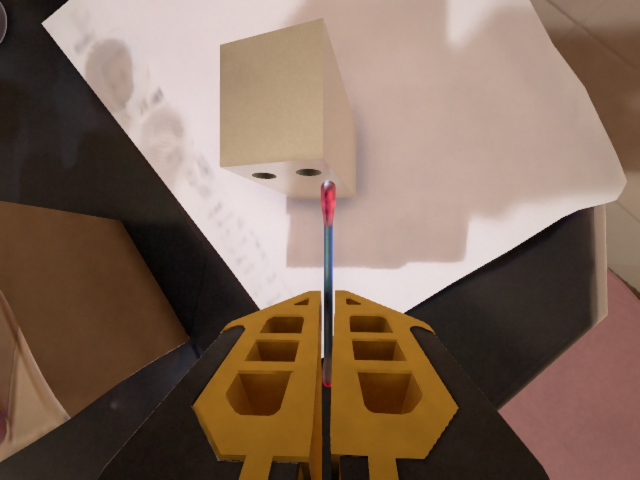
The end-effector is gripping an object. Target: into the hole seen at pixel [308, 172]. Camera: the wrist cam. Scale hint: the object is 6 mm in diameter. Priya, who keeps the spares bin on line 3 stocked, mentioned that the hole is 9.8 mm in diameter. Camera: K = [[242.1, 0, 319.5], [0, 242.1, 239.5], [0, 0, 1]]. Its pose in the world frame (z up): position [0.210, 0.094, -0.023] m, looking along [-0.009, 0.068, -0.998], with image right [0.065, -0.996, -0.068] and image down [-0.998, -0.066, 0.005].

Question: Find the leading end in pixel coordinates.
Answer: (328, 180)
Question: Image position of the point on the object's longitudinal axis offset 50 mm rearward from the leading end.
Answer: (328, 308)
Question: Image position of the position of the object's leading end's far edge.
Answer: (328, 182)
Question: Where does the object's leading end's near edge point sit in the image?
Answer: (328, 179)
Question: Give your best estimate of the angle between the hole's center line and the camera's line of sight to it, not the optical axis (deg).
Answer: 75°
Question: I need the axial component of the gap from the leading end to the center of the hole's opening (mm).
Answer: 2.1 mm
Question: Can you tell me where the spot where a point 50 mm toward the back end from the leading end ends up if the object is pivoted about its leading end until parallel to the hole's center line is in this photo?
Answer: (327, 308)
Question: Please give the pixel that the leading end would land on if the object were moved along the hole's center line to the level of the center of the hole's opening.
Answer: (328, 175)
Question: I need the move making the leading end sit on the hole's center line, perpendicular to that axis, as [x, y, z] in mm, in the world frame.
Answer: [-0.4, 7.2, 4.4]
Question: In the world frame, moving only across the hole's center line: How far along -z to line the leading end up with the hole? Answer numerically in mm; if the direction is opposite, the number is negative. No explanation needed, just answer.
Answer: -4.4
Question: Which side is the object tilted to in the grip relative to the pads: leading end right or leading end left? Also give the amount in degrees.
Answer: 0°
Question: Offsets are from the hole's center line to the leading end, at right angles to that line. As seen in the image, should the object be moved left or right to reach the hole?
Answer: Left
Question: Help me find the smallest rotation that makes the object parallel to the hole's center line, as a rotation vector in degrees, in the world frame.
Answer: [0, 0, 0]
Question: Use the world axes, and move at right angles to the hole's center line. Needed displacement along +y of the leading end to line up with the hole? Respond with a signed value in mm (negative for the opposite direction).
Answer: 7.2
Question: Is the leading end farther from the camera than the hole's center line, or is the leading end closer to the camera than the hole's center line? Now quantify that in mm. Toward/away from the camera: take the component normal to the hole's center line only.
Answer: Farther, 3.8 mm
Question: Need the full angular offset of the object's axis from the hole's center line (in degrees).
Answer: 0°
